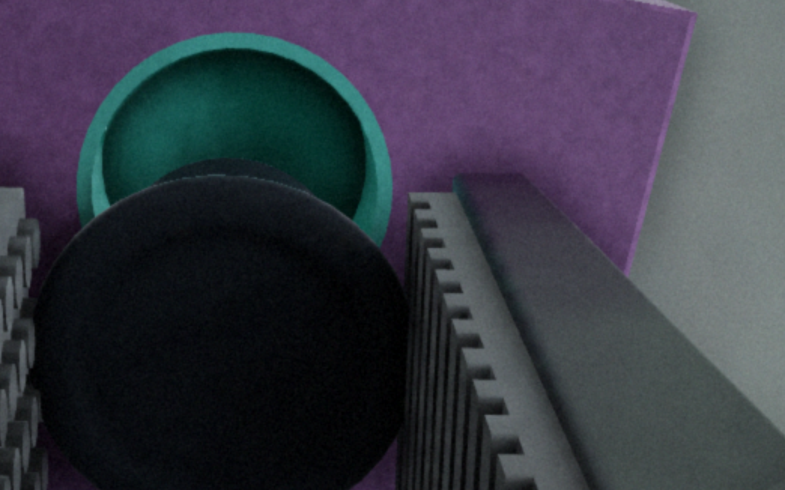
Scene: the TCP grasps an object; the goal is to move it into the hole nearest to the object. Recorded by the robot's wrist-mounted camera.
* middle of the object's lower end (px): (228, 262)
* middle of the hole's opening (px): (234, 192)
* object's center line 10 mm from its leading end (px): (225, 321)
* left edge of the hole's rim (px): (91, 193)
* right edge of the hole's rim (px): (377, 191)
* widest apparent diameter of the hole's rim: 286 px
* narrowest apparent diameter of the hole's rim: 279 px
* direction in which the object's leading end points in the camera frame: [0.00, -0.45, 0.89]
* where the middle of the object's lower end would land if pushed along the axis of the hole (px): (228, 255)
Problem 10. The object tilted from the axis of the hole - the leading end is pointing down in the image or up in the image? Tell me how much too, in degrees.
9.1° up
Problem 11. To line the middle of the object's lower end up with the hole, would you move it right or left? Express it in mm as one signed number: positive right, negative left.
0
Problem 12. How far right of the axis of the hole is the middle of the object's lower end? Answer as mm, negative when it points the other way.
0
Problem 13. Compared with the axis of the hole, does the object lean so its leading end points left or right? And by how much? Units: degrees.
1.4° right
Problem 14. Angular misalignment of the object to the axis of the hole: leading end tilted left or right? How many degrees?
1.4° right
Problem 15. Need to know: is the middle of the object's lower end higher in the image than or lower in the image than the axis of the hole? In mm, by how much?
5 mm lower
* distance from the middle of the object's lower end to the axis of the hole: 5 mm
